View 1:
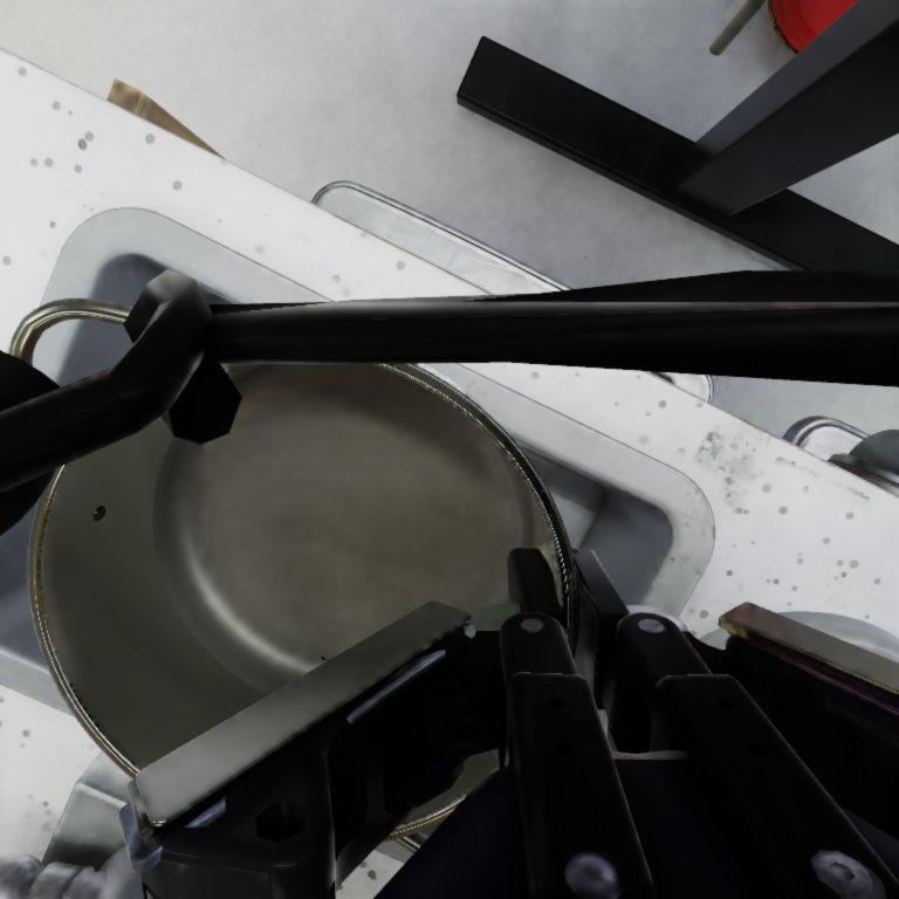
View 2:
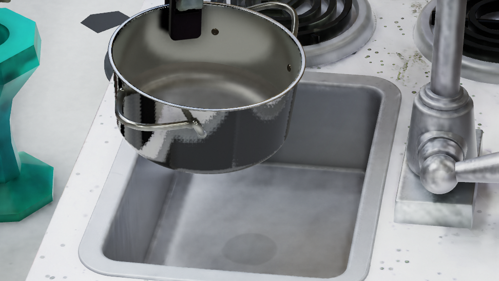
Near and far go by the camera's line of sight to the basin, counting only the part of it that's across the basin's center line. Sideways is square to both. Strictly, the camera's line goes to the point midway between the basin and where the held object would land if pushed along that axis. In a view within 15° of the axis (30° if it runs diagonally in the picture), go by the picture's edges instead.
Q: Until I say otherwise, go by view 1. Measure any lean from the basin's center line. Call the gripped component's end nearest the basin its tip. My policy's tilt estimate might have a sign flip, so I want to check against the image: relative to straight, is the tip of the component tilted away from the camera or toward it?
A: The tip is tilted toward the camera.

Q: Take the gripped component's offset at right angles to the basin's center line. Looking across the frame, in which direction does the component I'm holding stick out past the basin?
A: To the right.

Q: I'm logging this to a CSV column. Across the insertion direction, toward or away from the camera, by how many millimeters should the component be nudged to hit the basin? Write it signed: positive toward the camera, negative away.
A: -32.8

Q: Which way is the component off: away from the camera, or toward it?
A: toward

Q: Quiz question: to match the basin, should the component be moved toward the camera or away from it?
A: Away from it
